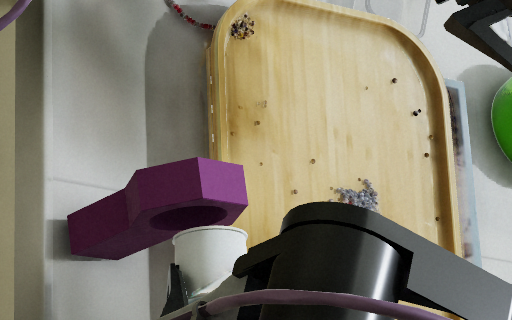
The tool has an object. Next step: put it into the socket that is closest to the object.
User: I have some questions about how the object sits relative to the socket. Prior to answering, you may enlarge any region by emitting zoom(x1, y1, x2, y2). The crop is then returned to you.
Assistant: zoom(80, 90, 310, 320)
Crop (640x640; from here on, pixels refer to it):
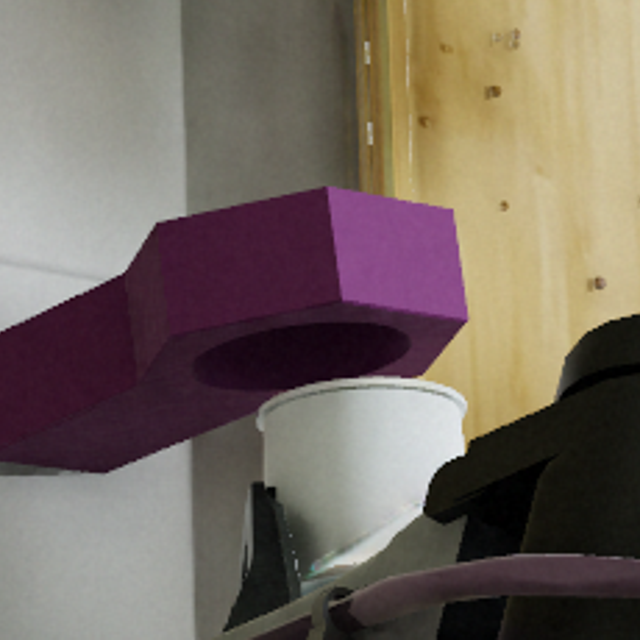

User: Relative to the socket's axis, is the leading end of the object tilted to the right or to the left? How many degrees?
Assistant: Right, 4°

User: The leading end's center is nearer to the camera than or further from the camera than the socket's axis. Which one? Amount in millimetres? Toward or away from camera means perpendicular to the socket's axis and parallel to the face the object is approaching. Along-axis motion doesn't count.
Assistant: Unclear from this view: somewhere between 5 mm nearer and 5 mm further. I'd look again from closer, or from another side.

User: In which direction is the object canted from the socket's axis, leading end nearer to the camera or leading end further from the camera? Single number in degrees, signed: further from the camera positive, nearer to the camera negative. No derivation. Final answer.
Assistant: 1

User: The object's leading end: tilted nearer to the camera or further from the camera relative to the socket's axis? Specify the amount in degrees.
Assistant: Further, 1°

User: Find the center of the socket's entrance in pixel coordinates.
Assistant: (300, 357)

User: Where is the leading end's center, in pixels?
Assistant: (361, 409)

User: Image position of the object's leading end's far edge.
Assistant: (364, 439)

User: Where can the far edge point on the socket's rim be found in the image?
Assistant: (305, 387)

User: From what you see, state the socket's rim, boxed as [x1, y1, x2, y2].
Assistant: [189, 322, 411, 390]

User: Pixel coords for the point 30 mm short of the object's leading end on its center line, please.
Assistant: (368, 532)

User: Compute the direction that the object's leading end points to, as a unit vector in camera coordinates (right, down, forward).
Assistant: [-0.06, -0.94, 0.33]

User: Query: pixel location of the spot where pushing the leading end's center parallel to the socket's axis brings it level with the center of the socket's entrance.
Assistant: (353, 351)
